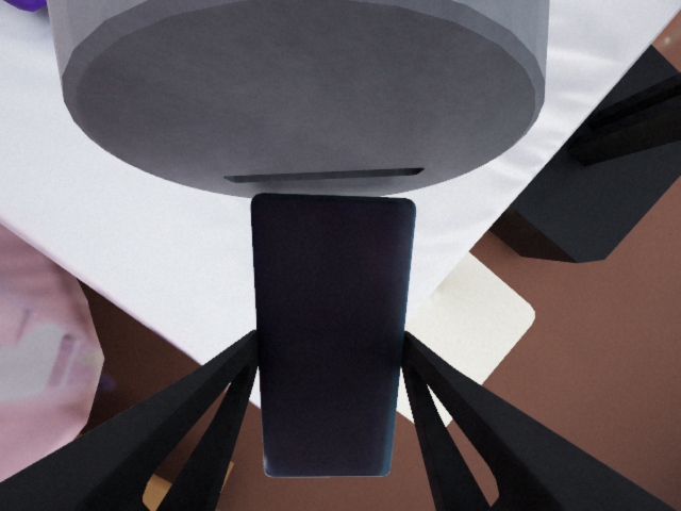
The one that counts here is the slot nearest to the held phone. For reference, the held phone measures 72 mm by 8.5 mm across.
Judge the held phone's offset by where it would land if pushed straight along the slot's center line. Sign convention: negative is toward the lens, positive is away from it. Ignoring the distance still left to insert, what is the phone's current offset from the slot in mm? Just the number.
12.0
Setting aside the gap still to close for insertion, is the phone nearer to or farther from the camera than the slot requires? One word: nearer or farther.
farther
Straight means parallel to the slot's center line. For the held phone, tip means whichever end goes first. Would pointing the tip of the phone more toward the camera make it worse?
Yes
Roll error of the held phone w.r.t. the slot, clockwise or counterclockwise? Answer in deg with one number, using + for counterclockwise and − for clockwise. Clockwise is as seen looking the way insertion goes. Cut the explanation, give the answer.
-1
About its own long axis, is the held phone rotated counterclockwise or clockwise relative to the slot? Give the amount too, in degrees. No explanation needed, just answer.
clockwise, 1°
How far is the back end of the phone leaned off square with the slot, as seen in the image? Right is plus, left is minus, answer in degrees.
-4°
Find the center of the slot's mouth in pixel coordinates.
(324, 175)
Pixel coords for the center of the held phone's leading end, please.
(334, 195)
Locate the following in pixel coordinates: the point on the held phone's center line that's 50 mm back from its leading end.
(332, 302)
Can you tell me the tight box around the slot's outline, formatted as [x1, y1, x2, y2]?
[223, 168, 424, 182]
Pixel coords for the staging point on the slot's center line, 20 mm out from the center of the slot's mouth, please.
(327, 229)
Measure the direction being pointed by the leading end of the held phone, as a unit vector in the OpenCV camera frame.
[0.03, -0.98, -0.19]
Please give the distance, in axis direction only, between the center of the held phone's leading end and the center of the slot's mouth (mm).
5.1 mm
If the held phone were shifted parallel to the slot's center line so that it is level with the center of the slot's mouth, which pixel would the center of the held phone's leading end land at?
(334, 183)
